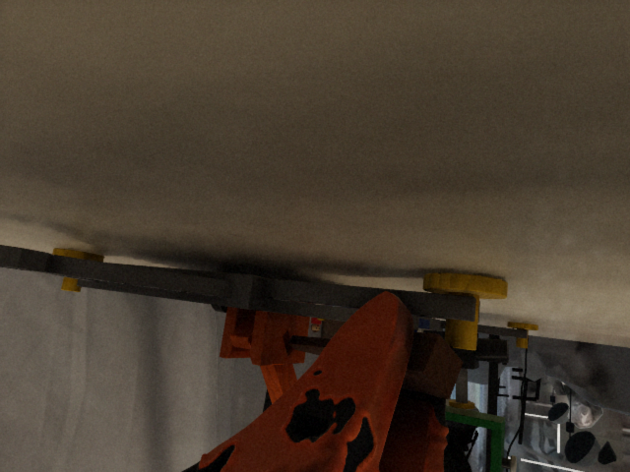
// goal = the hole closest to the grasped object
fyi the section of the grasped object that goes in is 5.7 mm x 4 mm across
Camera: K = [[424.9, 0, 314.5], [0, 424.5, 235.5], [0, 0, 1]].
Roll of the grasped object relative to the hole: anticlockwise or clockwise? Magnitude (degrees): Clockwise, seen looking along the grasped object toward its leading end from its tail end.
Hard to tell from this view: probably between 13° anticlockwise and 44° anticlockwise. A closer look or another angle would help.

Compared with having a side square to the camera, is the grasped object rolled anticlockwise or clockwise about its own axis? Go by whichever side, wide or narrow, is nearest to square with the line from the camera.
Clockwise

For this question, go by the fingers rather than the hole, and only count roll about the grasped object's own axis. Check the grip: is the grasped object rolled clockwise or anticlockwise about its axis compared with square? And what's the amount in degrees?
Can't tell exactly from this view: probably between 23° clockwise and 9° anticlockwise. I'd look again from closer, or from another side.

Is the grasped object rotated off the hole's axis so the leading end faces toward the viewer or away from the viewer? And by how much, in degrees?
23° away

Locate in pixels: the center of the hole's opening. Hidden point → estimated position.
(288, 342)

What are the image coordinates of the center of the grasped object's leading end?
(293, 342)

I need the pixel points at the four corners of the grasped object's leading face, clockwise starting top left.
(292, 334), (300, 341), (295, 350), (287, 343)

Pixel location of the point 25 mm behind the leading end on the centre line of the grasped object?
(333, 348)

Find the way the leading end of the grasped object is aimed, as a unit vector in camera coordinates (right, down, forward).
[-0.61, 0.10, 0.78]

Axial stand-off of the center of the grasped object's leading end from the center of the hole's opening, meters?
0.002 m

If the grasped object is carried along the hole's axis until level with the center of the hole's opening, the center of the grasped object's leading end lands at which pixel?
(289, 341)

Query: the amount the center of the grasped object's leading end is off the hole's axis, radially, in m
0.000
